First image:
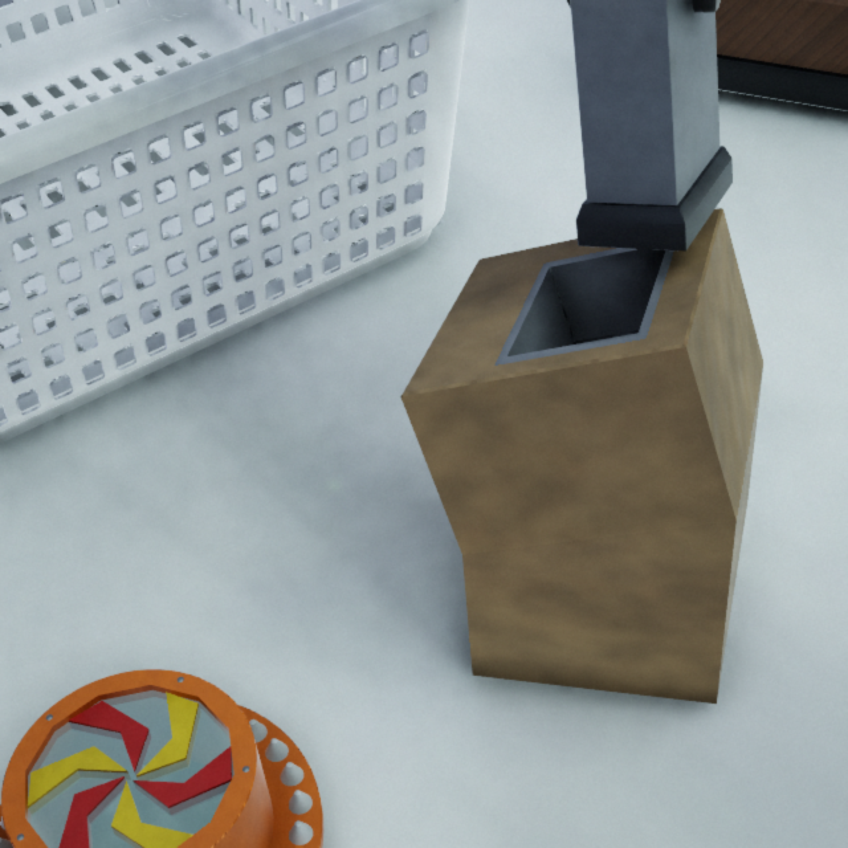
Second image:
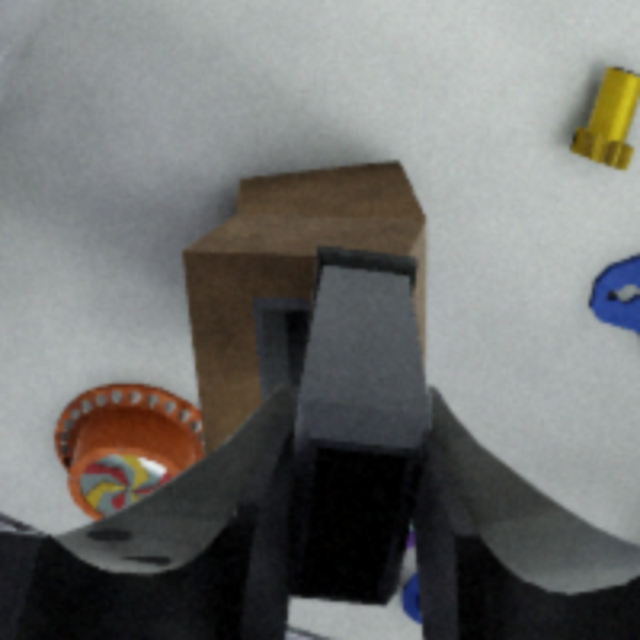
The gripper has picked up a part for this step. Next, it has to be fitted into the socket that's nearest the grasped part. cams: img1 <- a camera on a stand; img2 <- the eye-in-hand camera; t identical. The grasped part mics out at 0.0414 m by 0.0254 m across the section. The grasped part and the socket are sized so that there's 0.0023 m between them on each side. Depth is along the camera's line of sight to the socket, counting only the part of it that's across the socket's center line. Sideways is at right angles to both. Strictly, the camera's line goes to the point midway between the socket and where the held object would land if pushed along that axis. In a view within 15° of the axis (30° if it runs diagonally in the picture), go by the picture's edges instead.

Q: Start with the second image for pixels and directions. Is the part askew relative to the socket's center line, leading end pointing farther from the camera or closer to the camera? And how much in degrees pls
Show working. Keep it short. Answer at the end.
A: Leading end at (357, 325)
50 mm back along its center line: (354, 415)
If it were straight, that would be at (304, 417)
The difference has a component of 22.9 px closer to the camera
At about 4.13 px/mm, that's 22.9 / 4.13 = 5.5 mm
Its back end leans asin(5.5 / 50) = 6° that way, so its leading end points farther from the camera
Final answer: farther, 6°

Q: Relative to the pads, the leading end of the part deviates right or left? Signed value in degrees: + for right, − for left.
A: 0

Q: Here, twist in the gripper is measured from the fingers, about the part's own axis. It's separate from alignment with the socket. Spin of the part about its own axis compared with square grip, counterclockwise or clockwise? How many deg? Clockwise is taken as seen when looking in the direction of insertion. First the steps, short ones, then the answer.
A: Across its leading end, its midline runs from (309, 319) to (404, 331)
Square in the fingers, that would run from (309, 325) to (405, 326)
So it's rolled about 7° clockwise
Final answer: clockwise, 7°

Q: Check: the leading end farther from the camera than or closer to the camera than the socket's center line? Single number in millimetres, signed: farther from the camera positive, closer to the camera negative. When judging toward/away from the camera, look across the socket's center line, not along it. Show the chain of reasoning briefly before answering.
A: The second image: leading end at (357, 325), socket at (315, 385)
The first image: leading end at (657, 213), socket at (590, 297)
Let g be the gap along the axis, d the offset away from the second image's camera, and s the offset to the right in the second image
s ≈ 1.6 mm
In the second image it looks -19.1 mm out along the axis: 0.52 g + 0.86 d - 0.01 s = -19.1
In the first image it looks 13.9 mm out along the axis: 0.92 g - 0.26 d - 0.28 s = 13.9
Solving: g = 8.0 mm, d = -27.0 mm
Final answer: -27.0

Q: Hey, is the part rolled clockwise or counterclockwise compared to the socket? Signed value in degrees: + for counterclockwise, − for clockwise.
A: -8

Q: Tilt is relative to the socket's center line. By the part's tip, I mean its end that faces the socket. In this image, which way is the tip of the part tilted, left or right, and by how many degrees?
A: Left, 10 degrees
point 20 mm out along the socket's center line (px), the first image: (565, 218)
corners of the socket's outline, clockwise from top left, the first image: (549, 267), (668, 243), (638, 332), (507, 356)
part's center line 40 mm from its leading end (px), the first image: (647, 45)
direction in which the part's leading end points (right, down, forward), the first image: [0.13, 0.86, 0.49]
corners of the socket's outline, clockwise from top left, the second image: (261, 308), (364, 314), (367, 457), (272, 447)
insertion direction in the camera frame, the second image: [0.22, -0.33, 0.92]
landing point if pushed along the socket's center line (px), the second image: (363, 314)
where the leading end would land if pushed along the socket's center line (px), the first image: (666, 243)
